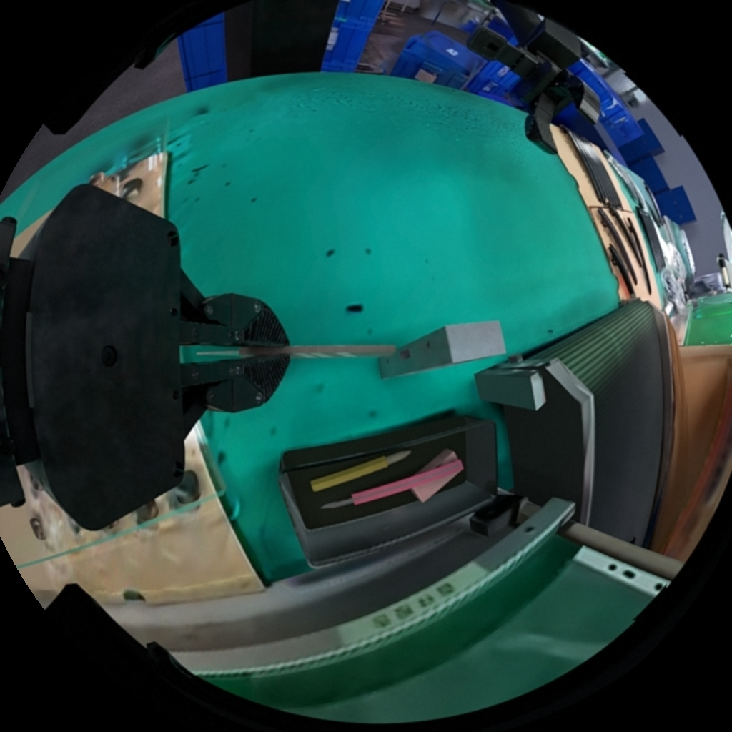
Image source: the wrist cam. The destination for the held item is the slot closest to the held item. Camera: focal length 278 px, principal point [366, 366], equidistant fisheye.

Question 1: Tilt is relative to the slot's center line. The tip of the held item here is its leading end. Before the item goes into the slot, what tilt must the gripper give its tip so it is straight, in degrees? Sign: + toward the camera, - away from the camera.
-6°
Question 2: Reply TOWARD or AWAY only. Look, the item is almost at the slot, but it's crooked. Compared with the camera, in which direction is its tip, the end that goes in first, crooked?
TOWARD
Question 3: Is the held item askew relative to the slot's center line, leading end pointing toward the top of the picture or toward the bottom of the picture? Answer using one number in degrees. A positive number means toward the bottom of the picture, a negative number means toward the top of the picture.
7
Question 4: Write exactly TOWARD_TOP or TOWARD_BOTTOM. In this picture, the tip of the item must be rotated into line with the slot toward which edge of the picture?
TOWARD_TOP
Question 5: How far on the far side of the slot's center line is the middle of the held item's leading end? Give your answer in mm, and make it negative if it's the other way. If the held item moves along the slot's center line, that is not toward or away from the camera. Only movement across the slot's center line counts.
7
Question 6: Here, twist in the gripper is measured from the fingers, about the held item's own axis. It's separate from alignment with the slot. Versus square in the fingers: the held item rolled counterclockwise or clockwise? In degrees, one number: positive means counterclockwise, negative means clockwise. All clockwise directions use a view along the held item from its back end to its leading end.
13
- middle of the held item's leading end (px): [393, 350]
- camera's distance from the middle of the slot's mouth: 20.0 cm
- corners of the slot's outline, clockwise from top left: [399, 351], [408, 347], [410, 357], [401, 360]
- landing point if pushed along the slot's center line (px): [399, 349]
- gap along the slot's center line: 5 mm
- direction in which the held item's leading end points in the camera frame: [0.98, -0.02, 0.17]
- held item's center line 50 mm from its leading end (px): [324, 351]
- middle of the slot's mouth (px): [404, 354]
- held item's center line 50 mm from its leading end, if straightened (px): [325, 360]
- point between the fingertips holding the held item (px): [274, 351]
